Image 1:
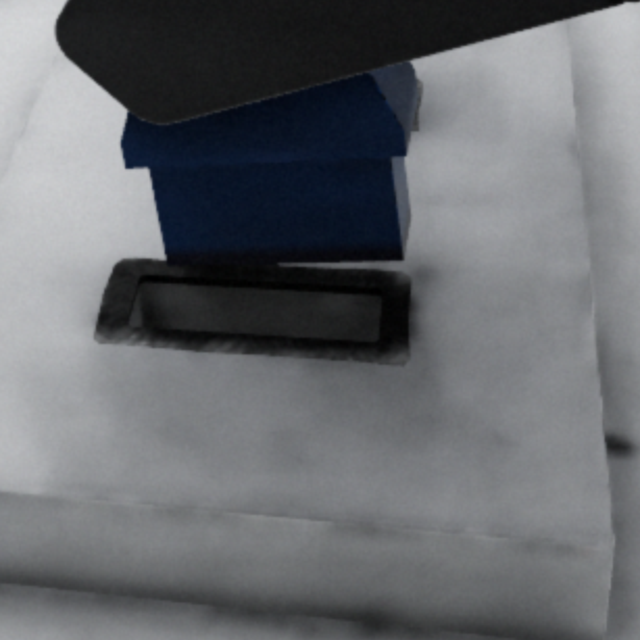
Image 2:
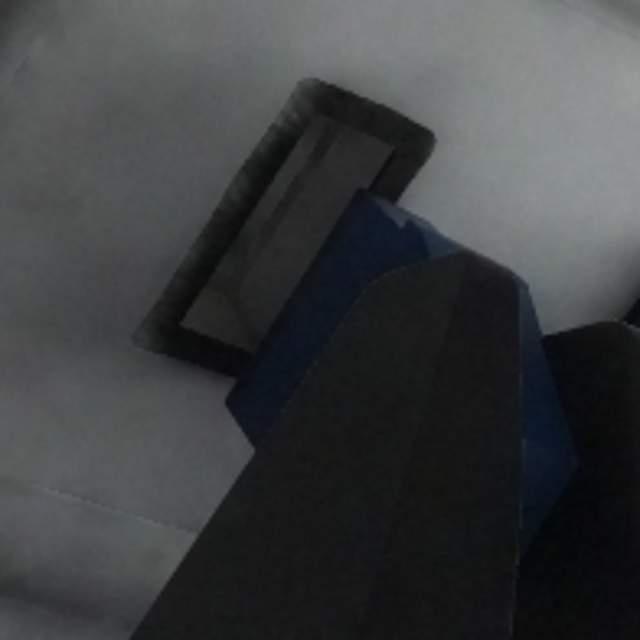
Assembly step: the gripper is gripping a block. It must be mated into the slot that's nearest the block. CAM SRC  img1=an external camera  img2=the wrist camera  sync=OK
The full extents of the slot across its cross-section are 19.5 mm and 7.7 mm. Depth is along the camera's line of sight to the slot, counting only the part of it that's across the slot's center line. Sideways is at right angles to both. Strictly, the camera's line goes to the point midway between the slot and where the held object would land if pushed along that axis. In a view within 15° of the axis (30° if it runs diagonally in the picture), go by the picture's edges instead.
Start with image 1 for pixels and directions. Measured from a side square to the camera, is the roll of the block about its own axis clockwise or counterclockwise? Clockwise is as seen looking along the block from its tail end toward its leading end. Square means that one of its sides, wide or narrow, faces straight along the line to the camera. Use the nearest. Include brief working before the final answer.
Across its leading end, its midline runs from (175, 244) to (407, 238)
Square to the camera, that would run from (172, 257) to (407, 224)
So it's rolled about 13° clockwise
Answer: clockwise
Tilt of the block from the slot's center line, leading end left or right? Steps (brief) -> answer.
Leading end at (288, 241)
10 mm back along its center line: (271, 130)
If it were straight, that would be at (287, 130)
The difference has a component of 16.4 px left
At about 13.35 px/mm, that's 16.4 / 13.35 = 1.2 mm
Its tail end leans asin(1.2 / 10) = 7° that way, so its leading end points right
Answer: right
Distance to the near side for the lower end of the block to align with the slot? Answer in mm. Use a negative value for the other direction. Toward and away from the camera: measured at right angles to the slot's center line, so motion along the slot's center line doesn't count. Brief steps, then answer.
Image 1: leading end at (288, 241), slot at (254, 306)
Image 2: leading end at (326, 311), slot at (288, 239)
Let g be the gap along the axis, d the offset away from image 1's camera, and s the offset to the right in image 1
s ≈ 2.7 mm
In image 1 it looks 5.2 mm out along the axis: 0.83 g + 0.56 d - 0.01 s = 5.2
In image 2 it looks -0.1 mm across the axis (right is positive): 0.63 d - 0.78 s = -0.1
Solving: g = 4.1 mm, d = 3.2 mm
Answer: 3.2
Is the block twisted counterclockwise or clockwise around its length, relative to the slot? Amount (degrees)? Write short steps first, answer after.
Across its leading end, its midline runs from (175, 244) to (407, 238)
Matched to the slot, that would run from (174, 247) to (408, 234)
So it's rolled about 3° clockwise
Answer: clockwise, 3°
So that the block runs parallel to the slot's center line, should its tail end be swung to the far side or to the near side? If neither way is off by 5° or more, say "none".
none
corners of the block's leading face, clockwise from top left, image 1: (182, 223), (411, 216), (403, 261), (167, 266)
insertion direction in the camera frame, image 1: [0.11, 0.87, 0.48]
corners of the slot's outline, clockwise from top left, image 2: (316, 111), (401, 149), (262, 361), (175, 329)
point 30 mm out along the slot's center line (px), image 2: (431, 500)
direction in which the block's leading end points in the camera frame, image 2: [-0.39, -0.27, 0.88]
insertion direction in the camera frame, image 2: [-0.33, -0.38, 0.87]
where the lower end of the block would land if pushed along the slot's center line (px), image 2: (310, 280)
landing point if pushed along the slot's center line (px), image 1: (288, 284)
